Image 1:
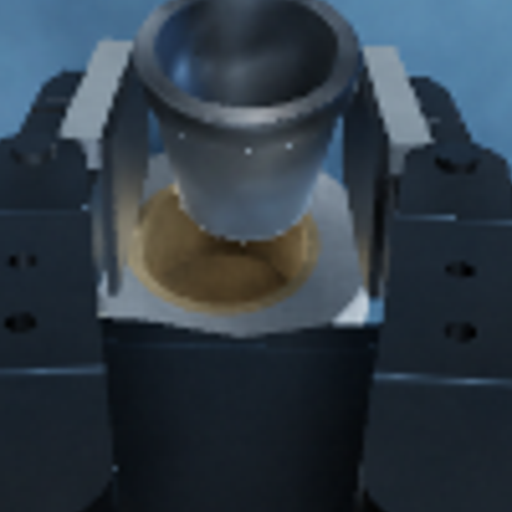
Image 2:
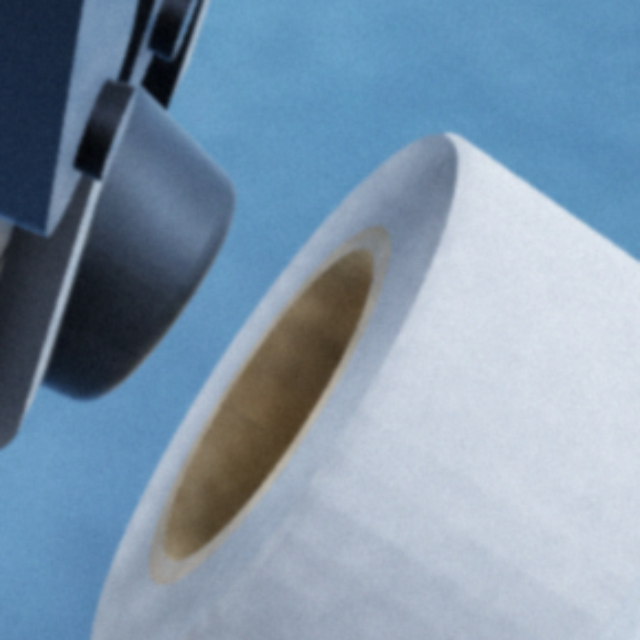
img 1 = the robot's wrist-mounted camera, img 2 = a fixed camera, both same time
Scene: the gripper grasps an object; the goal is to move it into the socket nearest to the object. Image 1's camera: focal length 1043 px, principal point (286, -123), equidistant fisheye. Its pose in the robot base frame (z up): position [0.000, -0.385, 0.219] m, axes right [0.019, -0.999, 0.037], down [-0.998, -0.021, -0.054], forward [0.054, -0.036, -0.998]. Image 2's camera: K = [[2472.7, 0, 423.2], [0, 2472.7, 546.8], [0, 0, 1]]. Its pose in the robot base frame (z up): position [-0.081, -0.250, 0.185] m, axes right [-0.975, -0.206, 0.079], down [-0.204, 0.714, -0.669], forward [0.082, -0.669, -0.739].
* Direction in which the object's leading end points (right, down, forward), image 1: [-0.03, 0.87, 0.50]
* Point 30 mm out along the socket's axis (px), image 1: (222, 102)
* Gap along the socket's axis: 10.6 mm
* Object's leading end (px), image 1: (245, 196)
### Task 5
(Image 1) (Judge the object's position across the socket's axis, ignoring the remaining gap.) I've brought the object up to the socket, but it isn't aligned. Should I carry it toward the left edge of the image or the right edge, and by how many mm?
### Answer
The left edge, 3.6 mm
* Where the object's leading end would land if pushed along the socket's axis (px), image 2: (278, 371)
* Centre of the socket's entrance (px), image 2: (266, 403)
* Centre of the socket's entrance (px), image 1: (222, 240)
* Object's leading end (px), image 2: (163, 297)
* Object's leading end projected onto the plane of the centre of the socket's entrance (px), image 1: (244, 241)
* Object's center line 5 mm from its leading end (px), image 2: (109, 259)
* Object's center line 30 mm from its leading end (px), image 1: (247, 51)
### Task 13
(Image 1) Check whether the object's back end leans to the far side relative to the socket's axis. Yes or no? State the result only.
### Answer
No
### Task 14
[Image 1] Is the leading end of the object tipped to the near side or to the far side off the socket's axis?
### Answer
Far side
